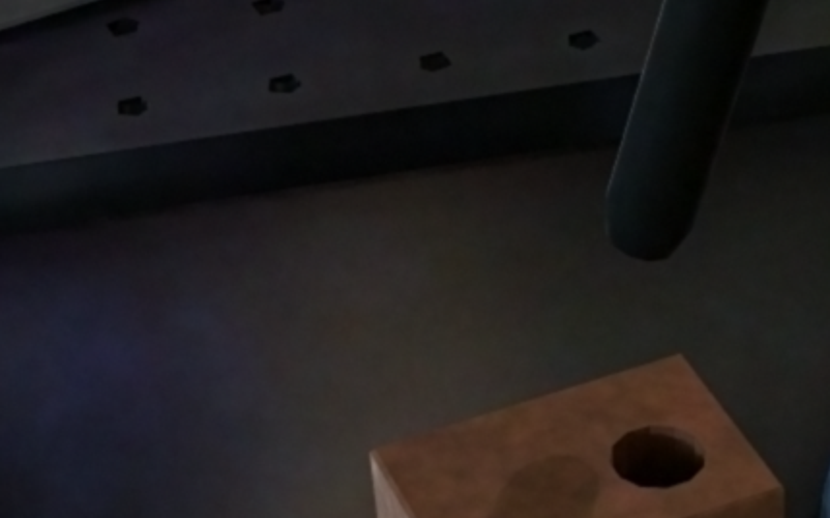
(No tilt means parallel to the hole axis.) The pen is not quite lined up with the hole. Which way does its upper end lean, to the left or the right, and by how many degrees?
To the right, 15°
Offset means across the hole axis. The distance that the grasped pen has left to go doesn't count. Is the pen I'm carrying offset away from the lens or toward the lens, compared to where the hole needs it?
It's offset away from the lens.
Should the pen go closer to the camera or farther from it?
Closer
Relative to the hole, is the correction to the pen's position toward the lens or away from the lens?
Toward the lens
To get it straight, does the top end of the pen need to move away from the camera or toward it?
Away
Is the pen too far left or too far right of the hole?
left
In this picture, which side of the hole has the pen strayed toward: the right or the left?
It has strayed toward the left.
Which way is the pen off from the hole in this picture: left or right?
left
